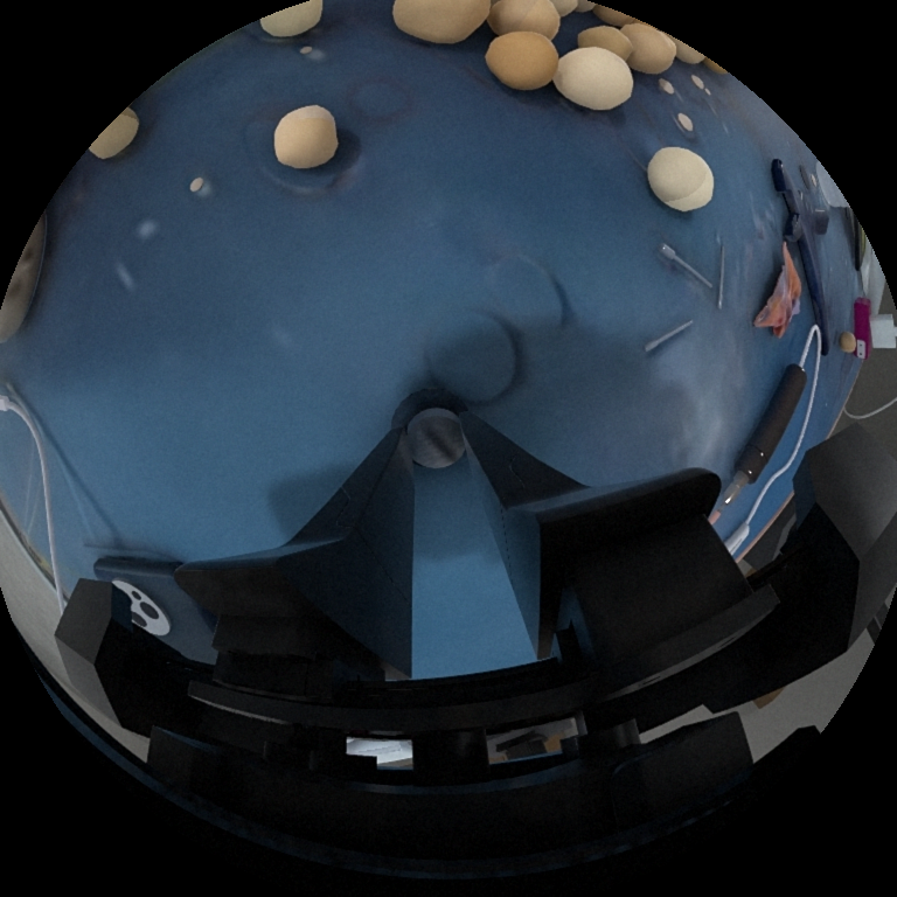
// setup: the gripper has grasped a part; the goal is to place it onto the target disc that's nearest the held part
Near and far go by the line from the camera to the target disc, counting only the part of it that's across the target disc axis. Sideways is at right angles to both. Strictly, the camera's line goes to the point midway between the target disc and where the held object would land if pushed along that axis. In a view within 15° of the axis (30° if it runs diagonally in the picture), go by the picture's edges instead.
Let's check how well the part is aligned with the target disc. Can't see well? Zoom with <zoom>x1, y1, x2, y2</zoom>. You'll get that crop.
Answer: <zoom>370, 360, 520, 510</zoom>
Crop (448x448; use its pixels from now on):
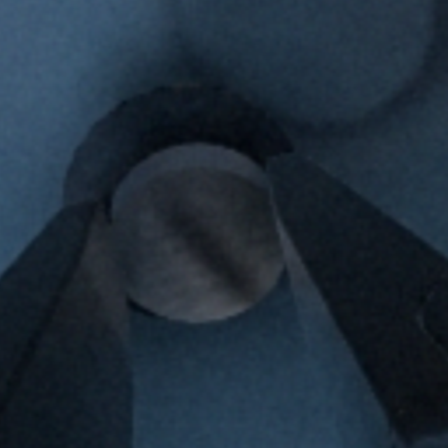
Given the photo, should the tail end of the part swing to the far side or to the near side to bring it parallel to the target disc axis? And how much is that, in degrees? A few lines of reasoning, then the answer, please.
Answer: Leading end at (196, 222)
10 mm back along its center line: (198, 267)
If it were straight, that would be at (211, 253)
The difference has a component of 8.5 px to the far side
At about 8.6 px/mm, that's 8.5 / 8.6 = 1.0 mm
Its tail end leans asin(1.0 / 10) = 6° that way, so its leading end points to the near side
Answer: 6° to the near side
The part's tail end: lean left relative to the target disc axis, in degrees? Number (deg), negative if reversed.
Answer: 11
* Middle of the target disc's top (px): (186, 207)
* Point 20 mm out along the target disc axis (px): (214, 268)
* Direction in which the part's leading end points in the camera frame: [-0.06, -0.52, 0.85]
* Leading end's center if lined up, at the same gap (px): (193, 222)
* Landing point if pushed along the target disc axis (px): (189, 206)
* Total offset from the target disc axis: 0.4 mm
